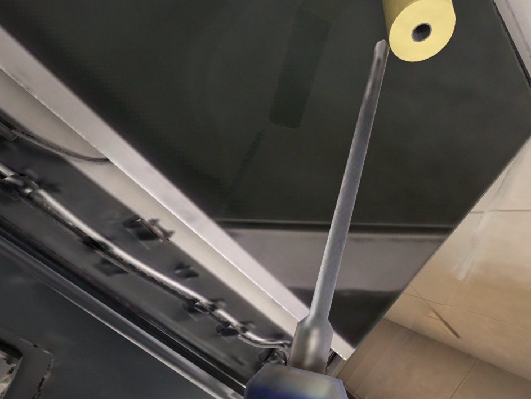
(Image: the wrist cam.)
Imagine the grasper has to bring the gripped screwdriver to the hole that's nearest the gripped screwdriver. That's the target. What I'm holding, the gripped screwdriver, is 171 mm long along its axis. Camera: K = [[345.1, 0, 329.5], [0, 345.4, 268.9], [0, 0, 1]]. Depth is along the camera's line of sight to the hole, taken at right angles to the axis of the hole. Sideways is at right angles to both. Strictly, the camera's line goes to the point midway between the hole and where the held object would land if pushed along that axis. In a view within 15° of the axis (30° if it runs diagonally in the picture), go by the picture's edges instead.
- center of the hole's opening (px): (421, 32)
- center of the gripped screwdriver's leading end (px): (383, 39)
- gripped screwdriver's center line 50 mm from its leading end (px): (348, 201)
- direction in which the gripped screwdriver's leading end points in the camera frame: [0.20, -0.92, 0.34]
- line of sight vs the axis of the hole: 39°
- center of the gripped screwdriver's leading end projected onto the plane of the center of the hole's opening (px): (381, 26)
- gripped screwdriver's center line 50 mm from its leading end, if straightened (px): (409, 207)
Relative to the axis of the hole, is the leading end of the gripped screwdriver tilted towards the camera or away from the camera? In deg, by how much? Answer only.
away, 6°
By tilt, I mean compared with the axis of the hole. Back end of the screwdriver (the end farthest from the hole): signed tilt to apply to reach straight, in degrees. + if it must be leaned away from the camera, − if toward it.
6°
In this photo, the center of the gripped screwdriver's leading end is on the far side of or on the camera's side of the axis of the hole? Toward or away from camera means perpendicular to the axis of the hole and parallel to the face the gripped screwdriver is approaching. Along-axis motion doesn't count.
camera's side
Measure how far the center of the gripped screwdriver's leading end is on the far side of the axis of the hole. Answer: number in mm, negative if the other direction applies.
-6
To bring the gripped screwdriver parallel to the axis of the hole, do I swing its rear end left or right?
right
